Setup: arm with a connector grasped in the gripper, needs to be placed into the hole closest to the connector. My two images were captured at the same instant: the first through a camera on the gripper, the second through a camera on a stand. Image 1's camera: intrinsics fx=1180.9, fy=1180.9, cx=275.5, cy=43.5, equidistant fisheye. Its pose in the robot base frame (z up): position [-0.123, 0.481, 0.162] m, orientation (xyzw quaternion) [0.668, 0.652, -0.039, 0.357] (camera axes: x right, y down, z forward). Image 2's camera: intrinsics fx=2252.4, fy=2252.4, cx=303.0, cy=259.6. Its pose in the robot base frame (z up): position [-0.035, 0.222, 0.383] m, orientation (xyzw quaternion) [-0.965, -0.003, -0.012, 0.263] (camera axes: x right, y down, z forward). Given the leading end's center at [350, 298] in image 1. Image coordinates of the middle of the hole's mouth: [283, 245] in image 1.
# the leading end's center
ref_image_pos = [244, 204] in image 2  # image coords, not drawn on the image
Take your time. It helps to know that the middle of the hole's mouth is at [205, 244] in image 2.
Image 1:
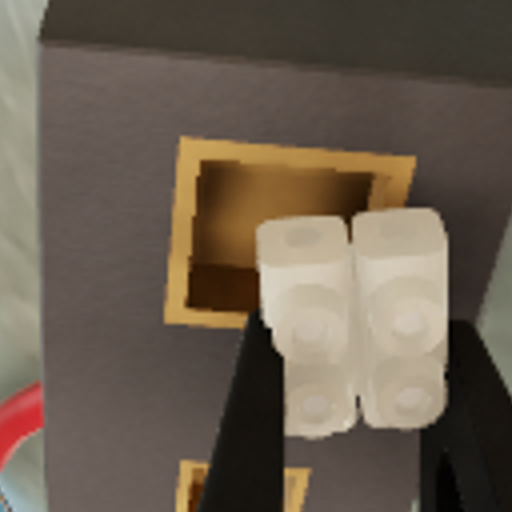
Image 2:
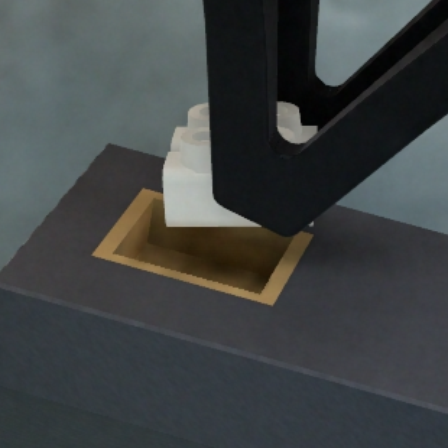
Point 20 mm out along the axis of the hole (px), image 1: [285, 371]
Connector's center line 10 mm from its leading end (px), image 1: [358, 346]
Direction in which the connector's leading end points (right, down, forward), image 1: [-0.04, -0.36, 0.93]
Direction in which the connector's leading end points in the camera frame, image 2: [0.04, 0.90, 0.43]
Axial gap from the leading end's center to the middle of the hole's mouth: 5 mm
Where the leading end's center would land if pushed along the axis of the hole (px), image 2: [240, 228]
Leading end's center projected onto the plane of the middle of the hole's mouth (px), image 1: [348, 272]
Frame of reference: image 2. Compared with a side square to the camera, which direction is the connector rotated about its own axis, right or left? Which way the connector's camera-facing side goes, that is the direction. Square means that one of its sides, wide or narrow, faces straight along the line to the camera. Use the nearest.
Left
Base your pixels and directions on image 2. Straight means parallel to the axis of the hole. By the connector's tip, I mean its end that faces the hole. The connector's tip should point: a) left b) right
a
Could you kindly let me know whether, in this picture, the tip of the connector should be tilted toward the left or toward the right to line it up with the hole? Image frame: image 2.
The tip should be tilted toward the left.
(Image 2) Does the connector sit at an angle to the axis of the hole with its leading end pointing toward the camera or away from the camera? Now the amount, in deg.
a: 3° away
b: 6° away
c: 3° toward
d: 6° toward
c
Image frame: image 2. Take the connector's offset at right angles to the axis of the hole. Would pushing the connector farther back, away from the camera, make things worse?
Yes
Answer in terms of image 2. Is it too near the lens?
No
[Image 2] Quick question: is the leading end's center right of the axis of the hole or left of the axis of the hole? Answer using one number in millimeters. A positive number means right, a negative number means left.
+5
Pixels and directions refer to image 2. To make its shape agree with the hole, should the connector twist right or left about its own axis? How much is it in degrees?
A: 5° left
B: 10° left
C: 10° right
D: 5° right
B
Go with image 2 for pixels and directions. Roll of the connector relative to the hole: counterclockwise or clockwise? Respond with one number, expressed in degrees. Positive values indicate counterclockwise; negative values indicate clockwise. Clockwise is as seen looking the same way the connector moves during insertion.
+10
